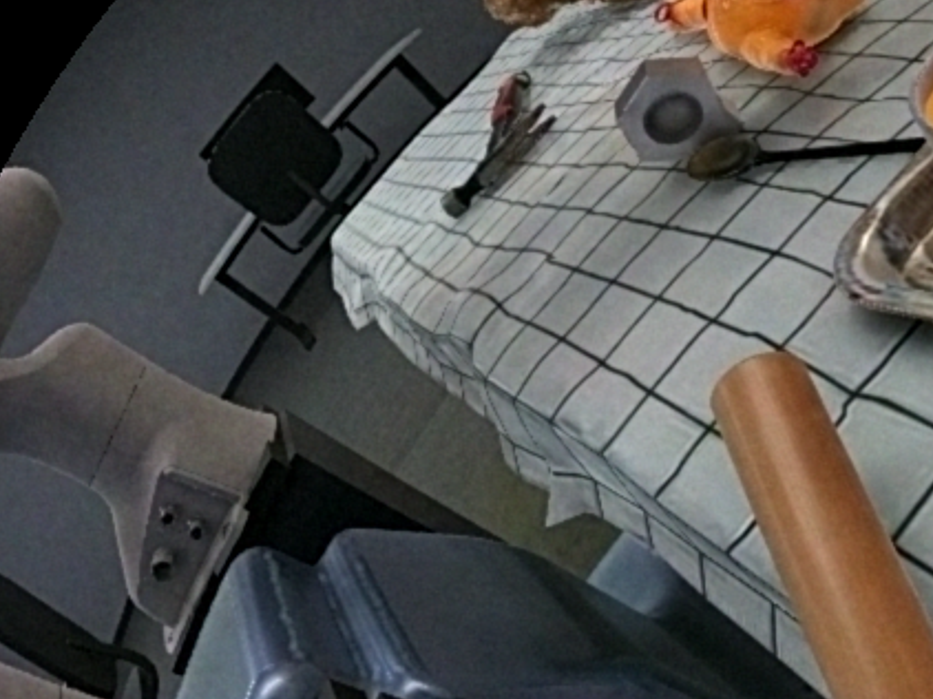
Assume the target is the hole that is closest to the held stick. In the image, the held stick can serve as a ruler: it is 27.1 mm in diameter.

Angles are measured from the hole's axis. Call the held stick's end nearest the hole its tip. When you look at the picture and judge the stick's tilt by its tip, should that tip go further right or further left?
The tip should go further right.

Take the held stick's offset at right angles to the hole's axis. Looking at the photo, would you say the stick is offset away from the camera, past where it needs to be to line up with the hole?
No

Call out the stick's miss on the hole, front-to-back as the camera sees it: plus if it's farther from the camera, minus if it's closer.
-10.1 mm

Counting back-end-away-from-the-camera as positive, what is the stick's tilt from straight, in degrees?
11.5 degrees
